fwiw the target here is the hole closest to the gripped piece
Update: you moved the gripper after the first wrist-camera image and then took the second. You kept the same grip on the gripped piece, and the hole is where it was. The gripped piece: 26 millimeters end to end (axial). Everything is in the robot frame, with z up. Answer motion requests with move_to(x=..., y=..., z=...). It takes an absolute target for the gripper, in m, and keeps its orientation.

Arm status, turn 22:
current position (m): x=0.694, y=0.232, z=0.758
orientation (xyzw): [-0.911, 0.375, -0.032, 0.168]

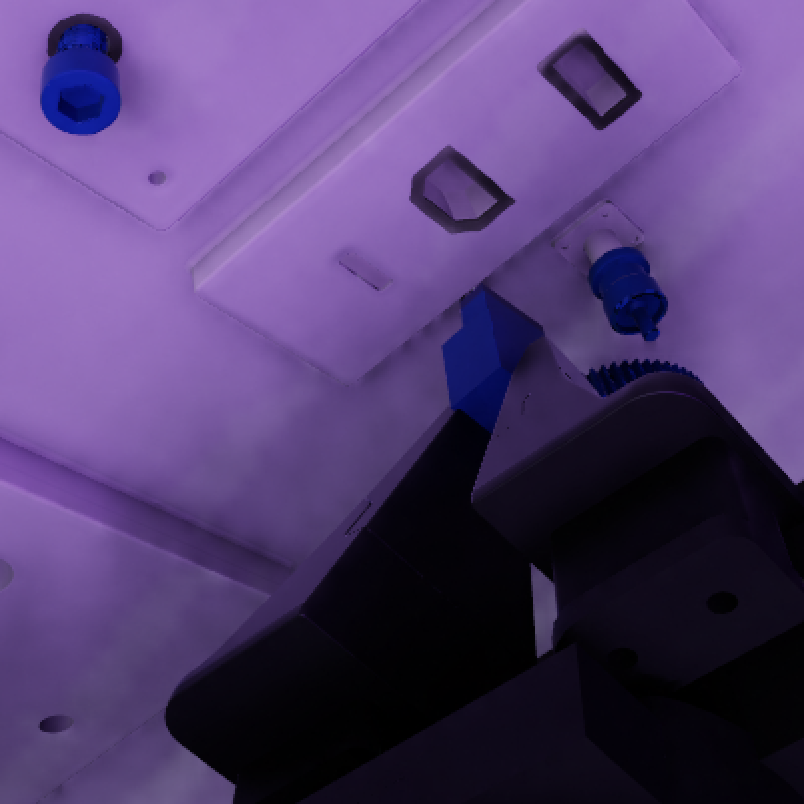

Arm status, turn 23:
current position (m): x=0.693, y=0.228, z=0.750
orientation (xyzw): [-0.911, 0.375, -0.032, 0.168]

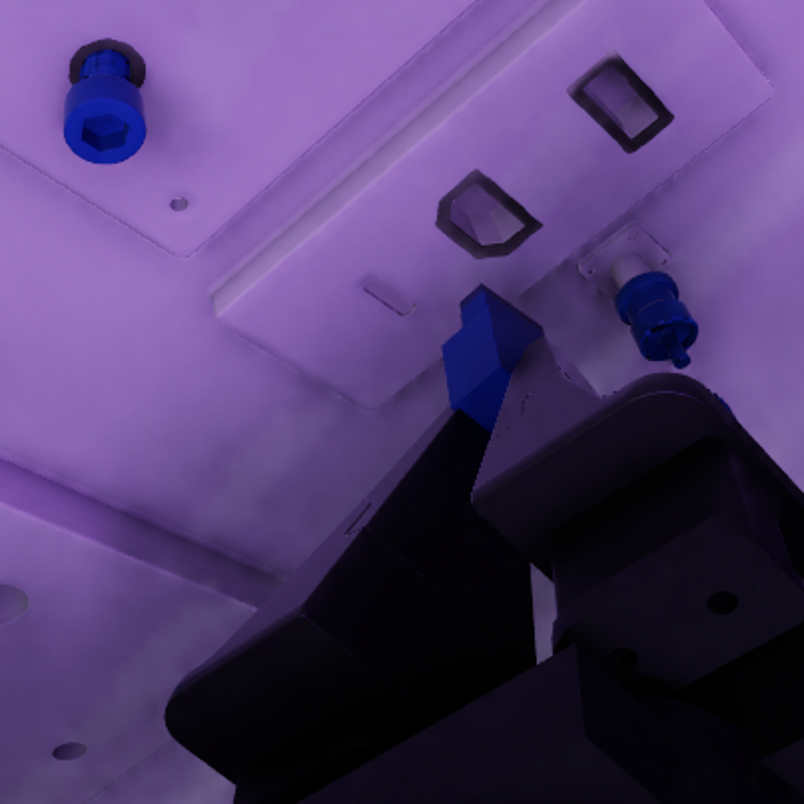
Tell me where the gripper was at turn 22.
x=0.694, y=0.232, z=0.758
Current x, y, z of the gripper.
x=0.693, y=0.228, z=0.750
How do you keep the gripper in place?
move_to(x=0.693, y=0.228, z=0.750)
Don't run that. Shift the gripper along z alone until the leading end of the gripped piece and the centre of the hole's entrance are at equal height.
move_to(x=0.693, y=0.228, z=0.722)
